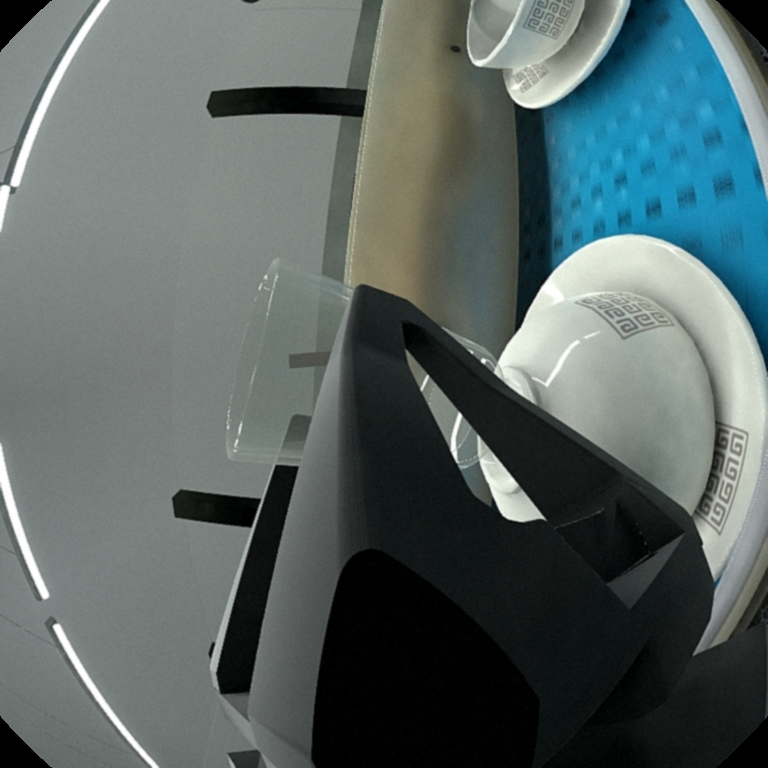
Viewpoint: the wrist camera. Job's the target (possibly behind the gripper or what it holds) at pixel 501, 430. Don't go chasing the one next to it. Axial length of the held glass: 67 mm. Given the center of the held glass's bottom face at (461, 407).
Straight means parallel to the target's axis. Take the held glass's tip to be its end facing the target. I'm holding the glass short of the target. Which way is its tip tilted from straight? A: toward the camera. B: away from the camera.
B
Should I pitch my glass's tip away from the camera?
No.
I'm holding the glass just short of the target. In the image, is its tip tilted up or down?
Down
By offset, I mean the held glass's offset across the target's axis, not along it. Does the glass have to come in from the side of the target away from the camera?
No
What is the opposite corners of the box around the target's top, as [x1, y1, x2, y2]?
[476, 366, 535, 494]
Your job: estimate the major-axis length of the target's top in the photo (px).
128 px
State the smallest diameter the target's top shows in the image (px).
59 px
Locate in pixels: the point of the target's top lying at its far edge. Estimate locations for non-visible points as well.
(476, 428)
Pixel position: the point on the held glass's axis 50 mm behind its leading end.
(310, 371)
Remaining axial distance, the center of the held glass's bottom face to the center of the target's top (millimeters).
18.8 mm
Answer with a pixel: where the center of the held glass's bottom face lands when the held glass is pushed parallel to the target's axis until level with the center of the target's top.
(513, 409)
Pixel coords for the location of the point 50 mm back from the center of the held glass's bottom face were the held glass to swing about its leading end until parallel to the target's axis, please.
(300, 399)
